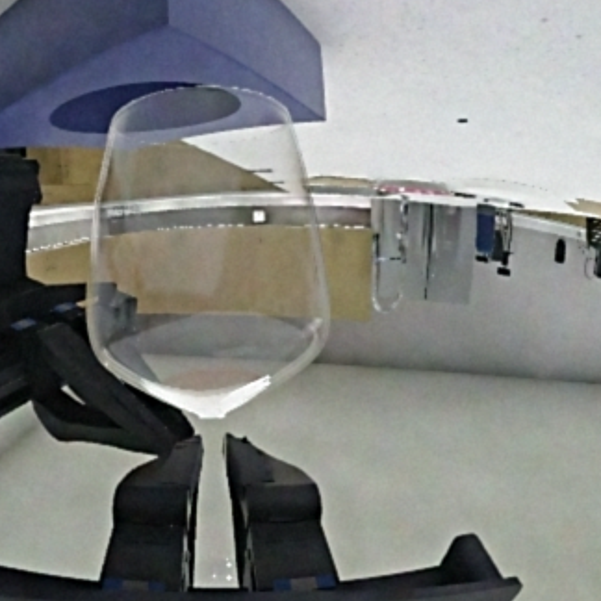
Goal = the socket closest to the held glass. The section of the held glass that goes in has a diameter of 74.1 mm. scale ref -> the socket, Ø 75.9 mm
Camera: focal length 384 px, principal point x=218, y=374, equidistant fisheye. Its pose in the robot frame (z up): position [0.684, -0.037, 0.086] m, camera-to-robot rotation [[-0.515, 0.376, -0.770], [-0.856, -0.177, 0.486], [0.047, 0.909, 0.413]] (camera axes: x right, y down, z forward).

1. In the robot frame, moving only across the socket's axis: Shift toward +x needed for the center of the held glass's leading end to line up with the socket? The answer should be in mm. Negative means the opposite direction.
-1.1

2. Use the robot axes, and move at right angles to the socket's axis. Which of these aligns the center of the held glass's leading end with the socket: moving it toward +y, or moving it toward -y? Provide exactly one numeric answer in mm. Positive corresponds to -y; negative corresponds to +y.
-26.5

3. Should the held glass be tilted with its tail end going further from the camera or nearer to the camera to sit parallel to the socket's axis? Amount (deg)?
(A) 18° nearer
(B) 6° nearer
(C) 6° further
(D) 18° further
C

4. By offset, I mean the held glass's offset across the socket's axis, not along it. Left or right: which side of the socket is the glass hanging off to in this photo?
right

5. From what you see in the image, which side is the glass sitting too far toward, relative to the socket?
The right

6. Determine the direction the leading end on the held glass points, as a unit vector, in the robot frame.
[-0.09, 0.06, -0.99]

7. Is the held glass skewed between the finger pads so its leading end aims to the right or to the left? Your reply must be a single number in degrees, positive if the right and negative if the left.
-3

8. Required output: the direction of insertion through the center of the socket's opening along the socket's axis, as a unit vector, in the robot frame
[0.00, 0.00, -1.00]

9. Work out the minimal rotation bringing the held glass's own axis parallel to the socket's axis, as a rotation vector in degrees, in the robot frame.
[-3, -5, 0]

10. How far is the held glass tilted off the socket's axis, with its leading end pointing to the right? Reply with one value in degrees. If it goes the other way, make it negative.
1

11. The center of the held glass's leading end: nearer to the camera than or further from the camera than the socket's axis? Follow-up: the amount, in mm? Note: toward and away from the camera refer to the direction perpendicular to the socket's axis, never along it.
Can't tell exactly from this view: somewhere between 21.0 mm nearer and 8.0 mm nearer. I'd look again from closer, or from another side.
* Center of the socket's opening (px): x=145, y=112
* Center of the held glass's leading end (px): x=200, y=120
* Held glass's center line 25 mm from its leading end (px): x=203, y=184
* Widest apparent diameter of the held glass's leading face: 179 px
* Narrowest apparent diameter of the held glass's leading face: 59 px
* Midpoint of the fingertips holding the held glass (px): x=213, y=438
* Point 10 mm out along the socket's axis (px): x=146, y=135
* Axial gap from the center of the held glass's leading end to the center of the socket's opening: 9.2 mm
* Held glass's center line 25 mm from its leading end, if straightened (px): x=203, y=185
